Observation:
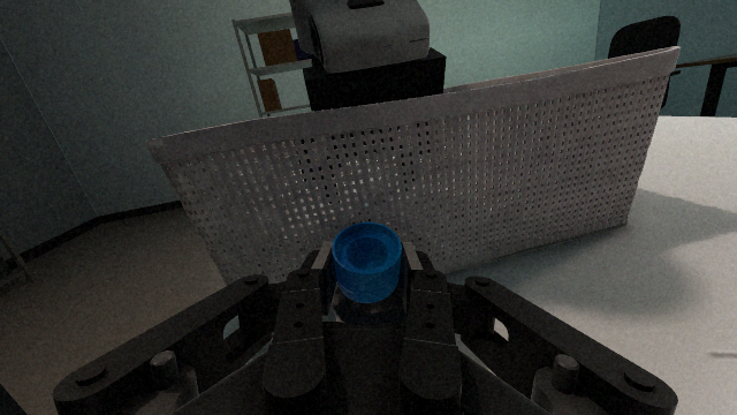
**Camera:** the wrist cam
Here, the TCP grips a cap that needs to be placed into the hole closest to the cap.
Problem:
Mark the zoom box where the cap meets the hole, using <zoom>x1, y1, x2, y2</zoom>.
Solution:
<zoom>290, 210, 430, 350</zoom>
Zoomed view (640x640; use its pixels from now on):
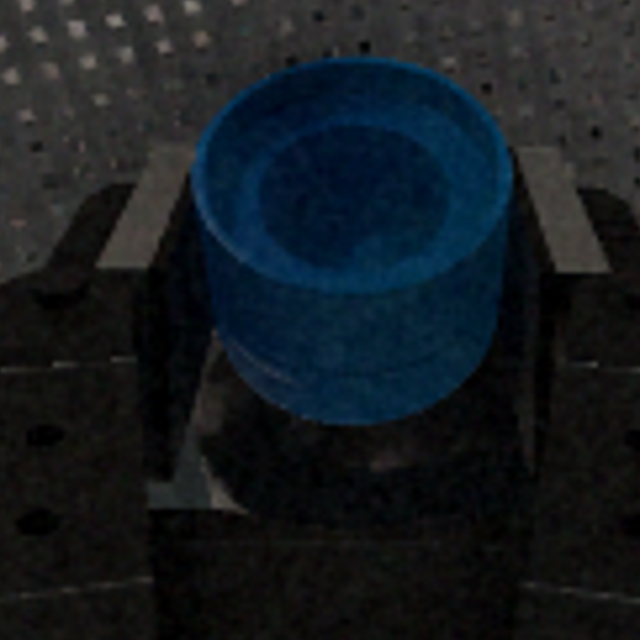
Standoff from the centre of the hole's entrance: 13.3 mm
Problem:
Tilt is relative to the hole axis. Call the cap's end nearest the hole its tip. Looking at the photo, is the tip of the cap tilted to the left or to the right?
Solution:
To the left.
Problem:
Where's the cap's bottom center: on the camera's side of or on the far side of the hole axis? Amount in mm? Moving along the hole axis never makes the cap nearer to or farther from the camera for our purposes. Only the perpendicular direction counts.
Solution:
Camera's side, 3.6 mm
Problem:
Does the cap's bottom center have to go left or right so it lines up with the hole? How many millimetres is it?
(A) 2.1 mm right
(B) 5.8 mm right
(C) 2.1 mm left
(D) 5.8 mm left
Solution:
B
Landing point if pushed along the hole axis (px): (376, 397)
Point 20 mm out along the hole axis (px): (394, 231)
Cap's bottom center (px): (358, 306)
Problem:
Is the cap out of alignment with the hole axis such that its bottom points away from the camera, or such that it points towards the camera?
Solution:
Away
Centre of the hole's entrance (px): (420, 369)
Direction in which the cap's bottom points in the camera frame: [0.02, 0.77, 0.63]
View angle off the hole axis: 53°
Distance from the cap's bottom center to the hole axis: 6.9 mm
